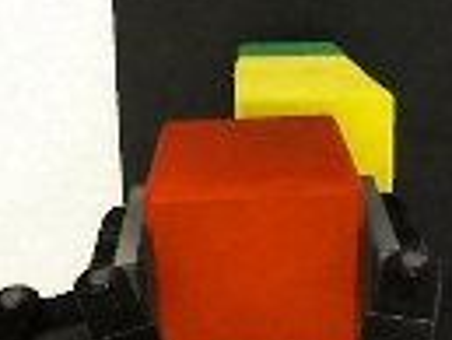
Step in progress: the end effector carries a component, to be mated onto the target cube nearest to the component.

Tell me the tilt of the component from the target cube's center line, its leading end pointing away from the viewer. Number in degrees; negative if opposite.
-8
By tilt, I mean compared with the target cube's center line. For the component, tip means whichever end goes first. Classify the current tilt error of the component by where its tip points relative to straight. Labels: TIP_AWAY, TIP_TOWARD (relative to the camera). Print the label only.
TIP_TOWARD
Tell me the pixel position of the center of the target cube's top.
(317, 172)
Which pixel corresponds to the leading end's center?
(252, 194)
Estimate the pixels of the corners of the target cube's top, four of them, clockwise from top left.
(237, 99), (393, 94), (390, 240), (242, 247)
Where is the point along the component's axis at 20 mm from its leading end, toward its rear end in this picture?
(254, 225)
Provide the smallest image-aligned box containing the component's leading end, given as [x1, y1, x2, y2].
[163, 112, 334, 267]
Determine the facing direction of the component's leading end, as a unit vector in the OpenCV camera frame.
[-0.04, -0.36, 0.93]
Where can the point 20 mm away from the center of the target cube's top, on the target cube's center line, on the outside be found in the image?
(324, 192)
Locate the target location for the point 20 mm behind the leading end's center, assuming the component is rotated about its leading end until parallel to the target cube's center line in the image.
(253, 216)
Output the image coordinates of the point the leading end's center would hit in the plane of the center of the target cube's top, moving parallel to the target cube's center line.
(252, 183)
